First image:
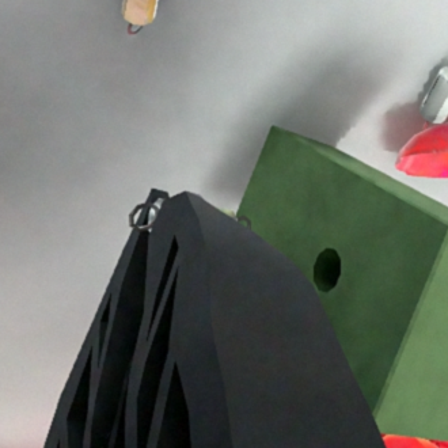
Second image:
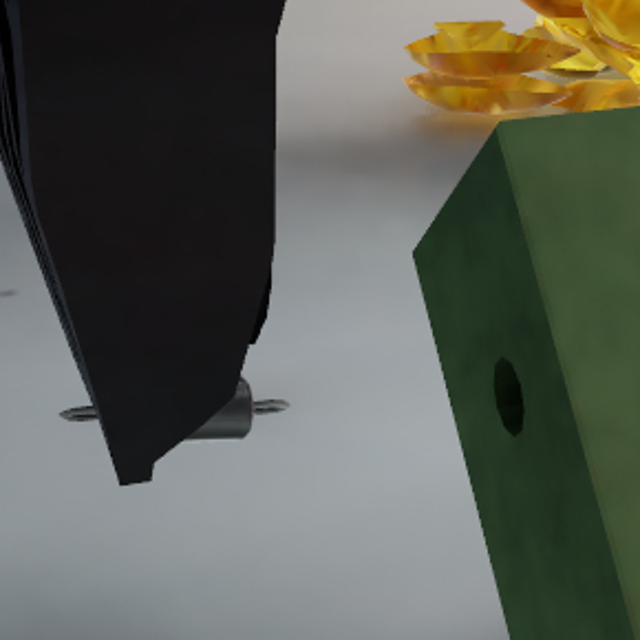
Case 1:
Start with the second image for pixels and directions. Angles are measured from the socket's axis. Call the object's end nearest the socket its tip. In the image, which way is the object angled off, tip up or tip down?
Tip down

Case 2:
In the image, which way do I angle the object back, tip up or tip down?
Tip up

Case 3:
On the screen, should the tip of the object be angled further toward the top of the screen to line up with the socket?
Yes

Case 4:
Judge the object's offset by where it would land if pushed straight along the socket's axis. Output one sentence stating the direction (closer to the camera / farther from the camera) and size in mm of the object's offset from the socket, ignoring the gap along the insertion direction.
The object is 6 mm farther from the camera.

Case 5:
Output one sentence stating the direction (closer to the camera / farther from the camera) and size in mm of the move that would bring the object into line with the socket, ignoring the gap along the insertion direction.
Move it 6 mm closer to the camera.

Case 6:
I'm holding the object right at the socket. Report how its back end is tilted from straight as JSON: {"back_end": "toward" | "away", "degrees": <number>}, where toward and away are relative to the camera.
{"back_end": "toward", "degrees": 3}

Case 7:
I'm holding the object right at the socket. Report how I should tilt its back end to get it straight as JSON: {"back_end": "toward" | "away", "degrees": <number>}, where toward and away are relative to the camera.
{"back_end": "away", "degrees": 3}

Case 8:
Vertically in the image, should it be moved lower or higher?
Lower

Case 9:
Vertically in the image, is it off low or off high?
High
